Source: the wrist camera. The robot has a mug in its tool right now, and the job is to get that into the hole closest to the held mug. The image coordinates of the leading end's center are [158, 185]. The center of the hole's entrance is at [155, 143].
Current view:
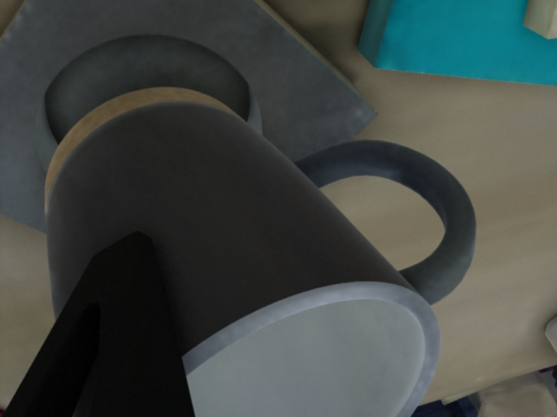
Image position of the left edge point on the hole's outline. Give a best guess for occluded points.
[35, 149]
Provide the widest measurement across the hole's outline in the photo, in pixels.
227 px
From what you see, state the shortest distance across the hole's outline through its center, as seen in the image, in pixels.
194 px
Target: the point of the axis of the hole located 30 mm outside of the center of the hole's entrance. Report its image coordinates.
[158, 191]
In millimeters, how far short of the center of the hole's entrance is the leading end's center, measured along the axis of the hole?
12 mm
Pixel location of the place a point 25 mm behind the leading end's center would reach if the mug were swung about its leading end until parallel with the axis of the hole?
[161, 230]
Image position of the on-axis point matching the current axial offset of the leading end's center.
[156, 160]
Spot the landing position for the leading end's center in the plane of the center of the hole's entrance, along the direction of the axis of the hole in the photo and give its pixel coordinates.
[156, 168]
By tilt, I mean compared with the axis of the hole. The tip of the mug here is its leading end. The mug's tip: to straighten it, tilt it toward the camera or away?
Toward, by 2°.
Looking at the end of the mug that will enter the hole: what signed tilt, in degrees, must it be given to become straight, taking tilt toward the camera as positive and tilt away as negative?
2°
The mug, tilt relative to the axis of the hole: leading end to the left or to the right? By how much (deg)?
left, 11 degrees
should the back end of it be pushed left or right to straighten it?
left
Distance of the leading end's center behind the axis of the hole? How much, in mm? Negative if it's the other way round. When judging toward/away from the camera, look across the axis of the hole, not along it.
+10
